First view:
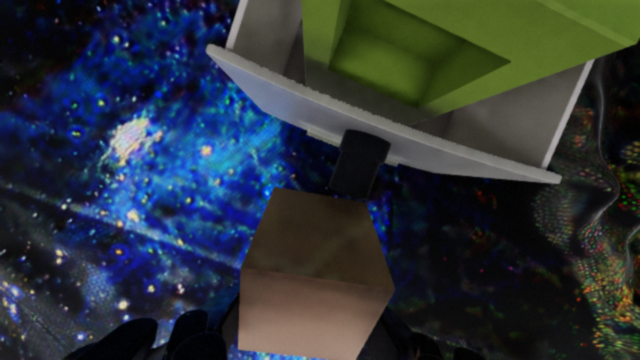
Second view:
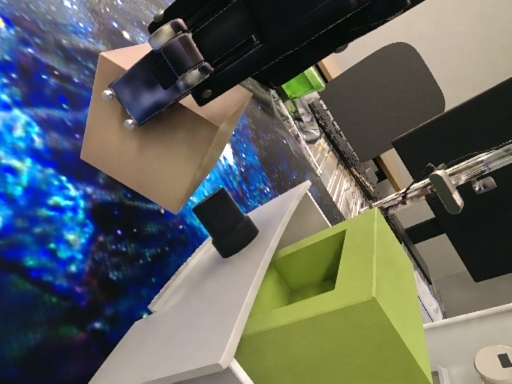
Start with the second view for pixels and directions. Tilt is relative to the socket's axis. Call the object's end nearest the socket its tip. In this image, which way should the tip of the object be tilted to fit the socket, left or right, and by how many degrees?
Left, 25 degrees

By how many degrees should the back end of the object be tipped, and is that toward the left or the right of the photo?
25°, toward the right.

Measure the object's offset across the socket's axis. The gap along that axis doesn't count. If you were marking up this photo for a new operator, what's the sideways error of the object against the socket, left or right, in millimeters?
Right, 2 mm

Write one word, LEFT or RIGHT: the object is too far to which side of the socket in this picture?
RIGHT

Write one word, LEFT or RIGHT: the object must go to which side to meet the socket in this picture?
LEFT

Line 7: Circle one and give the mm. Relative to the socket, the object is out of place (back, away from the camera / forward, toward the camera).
Back, away from the camera, 3 mm

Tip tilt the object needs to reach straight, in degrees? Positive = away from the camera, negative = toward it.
+3°
